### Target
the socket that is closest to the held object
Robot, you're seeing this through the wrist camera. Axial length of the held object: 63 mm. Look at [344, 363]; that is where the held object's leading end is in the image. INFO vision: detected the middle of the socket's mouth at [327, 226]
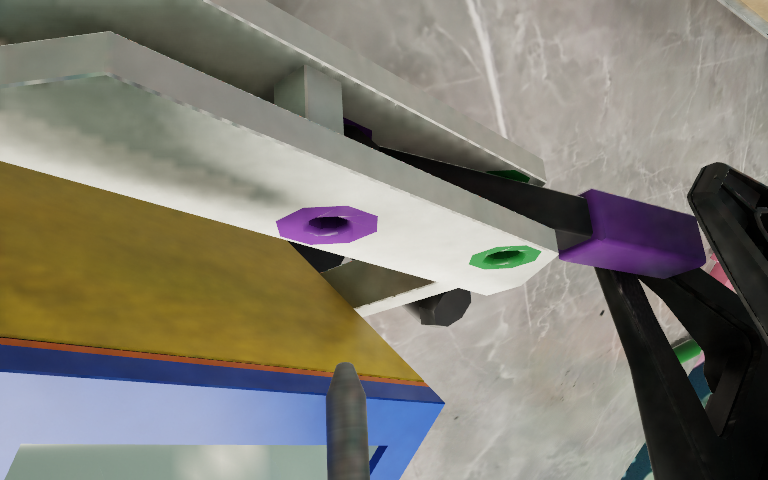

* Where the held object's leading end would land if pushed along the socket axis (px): [337, 212]
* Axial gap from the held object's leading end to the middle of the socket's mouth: 24.7 mm
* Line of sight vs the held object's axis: 76°
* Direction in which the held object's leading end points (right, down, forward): [-0.06, -0.91, 0.40]
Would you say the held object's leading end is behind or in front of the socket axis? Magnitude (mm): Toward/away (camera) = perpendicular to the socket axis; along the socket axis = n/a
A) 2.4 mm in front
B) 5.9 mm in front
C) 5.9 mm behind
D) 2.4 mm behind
B
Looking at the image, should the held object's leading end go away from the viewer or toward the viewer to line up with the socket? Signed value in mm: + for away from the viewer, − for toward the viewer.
5.9
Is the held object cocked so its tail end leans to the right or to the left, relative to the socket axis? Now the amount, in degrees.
Left, 1°
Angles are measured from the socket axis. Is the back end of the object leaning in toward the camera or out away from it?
toward
